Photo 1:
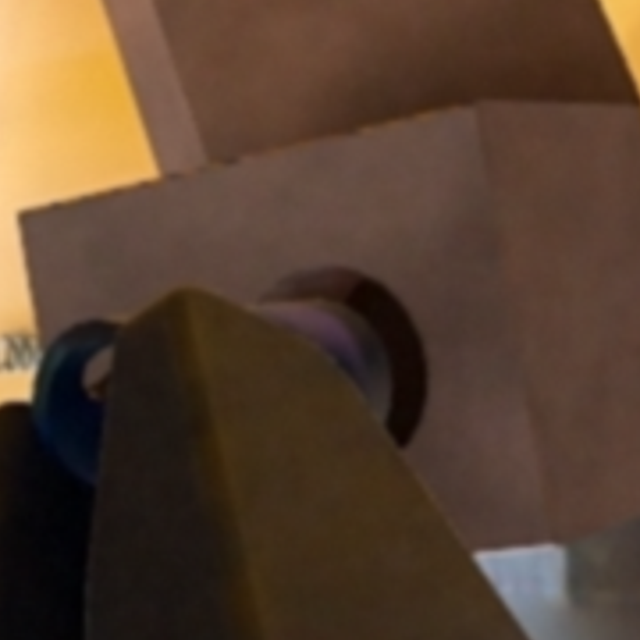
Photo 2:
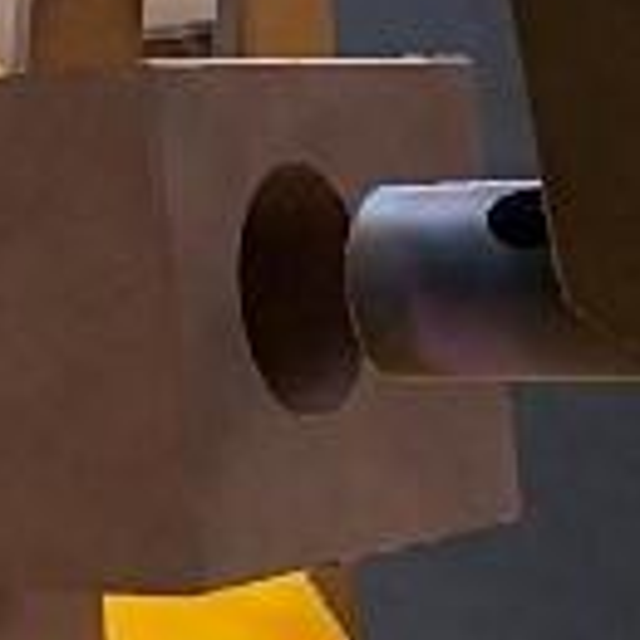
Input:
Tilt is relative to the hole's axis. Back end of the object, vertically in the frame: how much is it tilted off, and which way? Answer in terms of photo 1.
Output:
2°, up
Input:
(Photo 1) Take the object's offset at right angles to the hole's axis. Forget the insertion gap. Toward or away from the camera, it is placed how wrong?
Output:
Too much toward the camera
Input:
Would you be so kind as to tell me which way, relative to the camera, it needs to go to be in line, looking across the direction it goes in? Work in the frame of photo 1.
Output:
Away from the camera
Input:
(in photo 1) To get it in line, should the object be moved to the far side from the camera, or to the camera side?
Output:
To the far side from the camera, 2.6 mm.
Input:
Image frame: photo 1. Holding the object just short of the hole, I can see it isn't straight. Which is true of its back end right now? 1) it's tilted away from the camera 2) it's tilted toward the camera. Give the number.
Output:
1
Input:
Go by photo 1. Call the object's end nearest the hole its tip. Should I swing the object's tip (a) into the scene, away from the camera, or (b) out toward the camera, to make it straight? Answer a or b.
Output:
a
